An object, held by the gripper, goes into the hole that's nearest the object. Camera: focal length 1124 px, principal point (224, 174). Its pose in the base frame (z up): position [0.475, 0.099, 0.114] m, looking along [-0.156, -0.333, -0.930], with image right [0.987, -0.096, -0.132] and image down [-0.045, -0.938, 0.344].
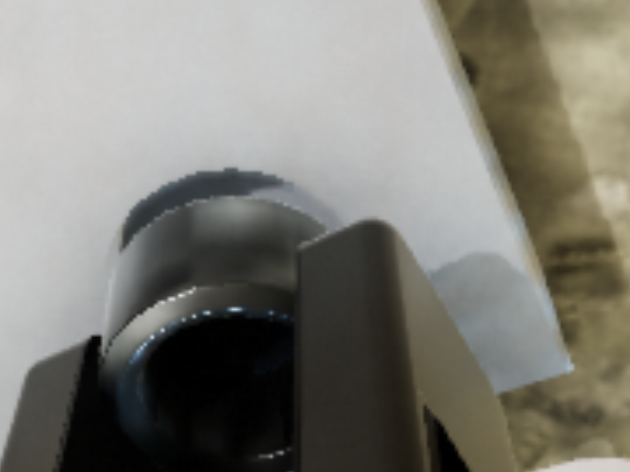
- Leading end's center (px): (233, 295)
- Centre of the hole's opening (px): (234, 292)
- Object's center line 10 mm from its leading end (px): (233, 379)
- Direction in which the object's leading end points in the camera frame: [0.01, -0.53, 0.85]
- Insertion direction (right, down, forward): [0.13, -0.34, 0.93]
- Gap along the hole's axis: 9 mm
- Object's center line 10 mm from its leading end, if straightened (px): (216, 356)
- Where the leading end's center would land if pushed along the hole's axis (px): (246, 249)

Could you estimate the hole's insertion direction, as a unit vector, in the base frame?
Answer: [0.00, 0.00, -1.00]

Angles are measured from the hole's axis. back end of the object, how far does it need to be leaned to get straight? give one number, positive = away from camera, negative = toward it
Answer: -10°

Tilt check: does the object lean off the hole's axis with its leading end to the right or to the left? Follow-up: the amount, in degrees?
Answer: Left, 10 degrees

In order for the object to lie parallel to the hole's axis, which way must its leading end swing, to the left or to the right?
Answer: Right

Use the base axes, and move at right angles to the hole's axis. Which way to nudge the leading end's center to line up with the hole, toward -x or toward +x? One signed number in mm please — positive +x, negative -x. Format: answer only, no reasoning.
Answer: -1

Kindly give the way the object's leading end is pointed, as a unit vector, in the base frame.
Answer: [-0.10, 0.21, -0.97]

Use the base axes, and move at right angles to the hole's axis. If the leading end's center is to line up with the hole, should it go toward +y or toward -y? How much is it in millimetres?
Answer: -y, 4 mm

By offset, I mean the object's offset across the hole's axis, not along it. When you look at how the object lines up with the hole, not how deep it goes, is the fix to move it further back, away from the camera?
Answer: Yes
